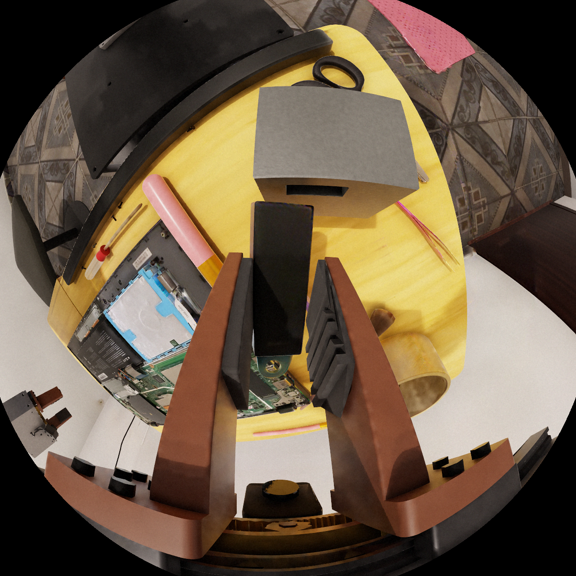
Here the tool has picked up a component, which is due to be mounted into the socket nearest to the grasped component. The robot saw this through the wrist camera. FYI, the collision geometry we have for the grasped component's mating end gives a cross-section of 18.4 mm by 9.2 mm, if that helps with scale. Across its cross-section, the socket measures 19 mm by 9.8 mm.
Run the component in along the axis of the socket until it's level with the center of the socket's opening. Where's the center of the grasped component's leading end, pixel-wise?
x=282, y=189
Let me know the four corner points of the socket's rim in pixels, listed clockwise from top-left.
x=285, y=184, x=349, y=187, x=342, y=196, x=286, y=195
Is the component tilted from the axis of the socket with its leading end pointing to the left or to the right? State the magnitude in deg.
right, 4 degrees
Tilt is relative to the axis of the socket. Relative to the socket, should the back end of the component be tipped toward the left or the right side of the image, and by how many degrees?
Toward the right side, 4 degrees
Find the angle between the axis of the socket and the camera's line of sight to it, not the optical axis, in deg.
70 degrees
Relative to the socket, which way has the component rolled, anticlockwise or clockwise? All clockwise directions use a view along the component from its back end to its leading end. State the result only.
clockwise
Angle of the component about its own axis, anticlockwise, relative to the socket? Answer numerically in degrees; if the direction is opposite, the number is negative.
-19
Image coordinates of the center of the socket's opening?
x=316, y=190
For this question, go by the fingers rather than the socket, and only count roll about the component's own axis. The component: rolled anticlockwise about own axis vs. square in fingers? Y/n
no
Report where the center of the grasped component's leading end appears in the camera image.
x=282, y=202
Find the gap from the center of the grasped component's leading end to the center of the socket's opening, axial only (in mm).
4.3 mm
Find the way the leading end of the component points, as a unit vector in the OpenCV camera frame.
[0.07, -0.93, -0.35]
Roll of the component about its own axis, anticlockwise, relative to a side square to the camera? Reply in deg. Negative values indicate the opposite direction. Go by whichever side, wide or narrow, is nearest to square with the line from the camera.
-15
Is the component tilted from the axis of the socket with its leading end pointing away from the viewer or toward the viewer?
toward
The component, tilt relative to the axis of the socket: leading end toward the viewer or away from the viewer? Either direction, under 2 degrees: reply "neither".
toward
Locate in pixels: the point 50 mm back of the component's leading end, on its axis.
x=274, y=341
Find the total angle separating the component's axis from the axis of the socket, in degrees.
14 degrees
